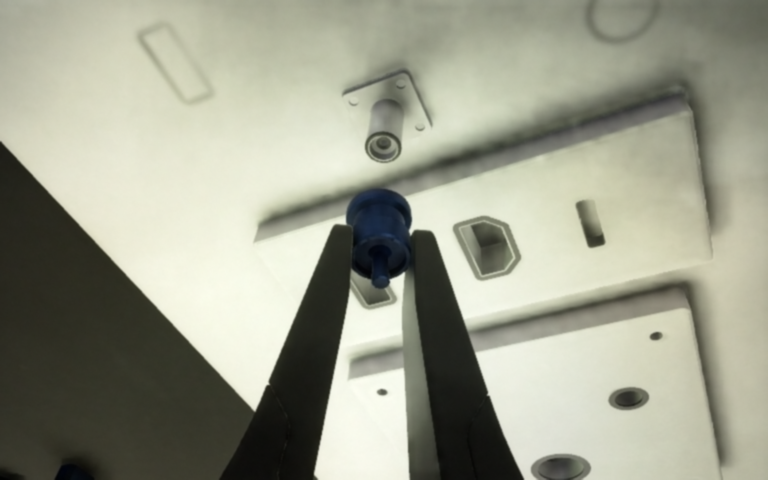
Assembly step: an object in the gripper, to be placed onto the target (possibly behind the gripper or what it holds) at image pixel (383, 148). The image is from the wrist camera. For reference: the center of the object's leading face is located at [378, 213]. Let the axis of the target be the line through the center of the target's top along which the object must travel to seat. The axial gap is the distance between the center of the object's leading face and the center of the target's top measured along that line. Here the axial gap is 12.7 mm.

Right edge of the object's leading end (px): [411, 215]
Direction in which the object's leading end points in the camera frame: [-0.02, -0.66, 0.75]
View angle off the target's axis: 33°
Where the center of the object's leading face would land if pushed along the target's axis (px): [382, 179]
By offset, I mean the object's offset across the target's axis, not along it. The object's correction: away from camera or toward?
Toward the camera.
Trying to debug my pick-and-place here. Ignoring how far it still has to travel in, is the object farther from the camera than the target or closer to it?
Farther
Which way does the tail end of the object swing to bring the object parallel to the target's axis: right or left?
Left
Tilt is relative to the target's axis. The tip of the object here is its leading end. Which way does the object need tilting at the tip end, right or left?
Right
